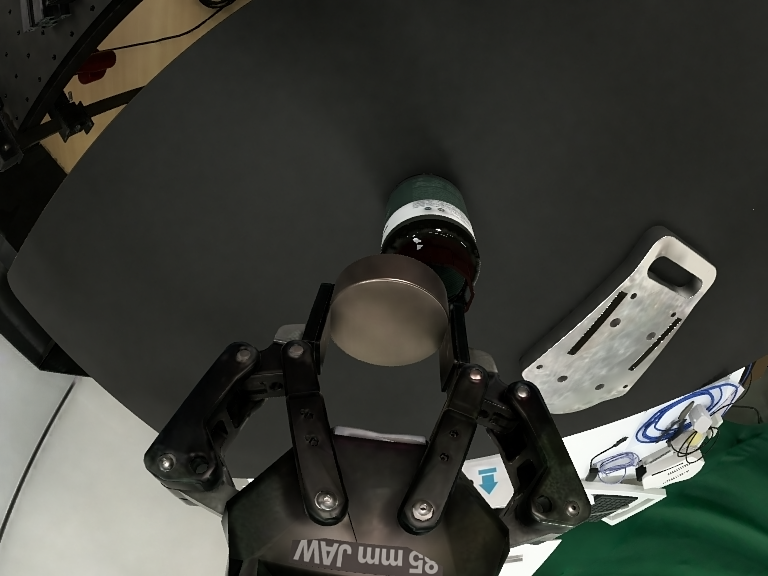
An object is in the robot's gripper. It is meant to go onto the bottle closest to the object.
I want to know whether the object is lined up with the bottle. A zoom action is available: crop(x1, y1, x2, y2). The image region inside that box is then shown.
crop(230, 90, 520, 380)
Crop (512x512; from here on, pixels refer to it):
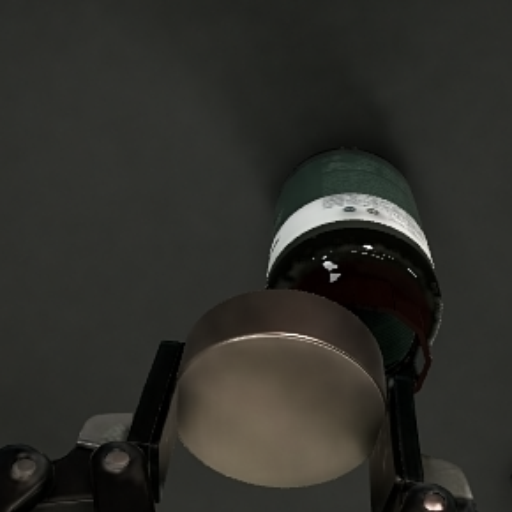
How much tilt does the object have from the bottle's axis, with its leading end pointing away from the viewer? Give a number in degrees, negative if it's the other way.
-0.9
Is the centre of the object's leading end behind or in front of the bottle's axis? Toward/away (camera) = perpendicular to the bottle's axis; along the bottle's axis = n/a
in front
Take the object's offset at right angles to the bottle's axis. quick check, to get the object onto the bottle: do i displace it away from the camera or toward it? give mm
away from the camera, 19 mm
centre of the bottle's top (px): (356, 365)
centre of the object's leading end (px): (281, 372)
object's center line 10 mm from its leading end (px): (279, 398)
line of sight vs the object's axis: 41.9 deg
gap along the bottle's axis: 26 mm
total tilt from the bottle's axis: 1.1 deg
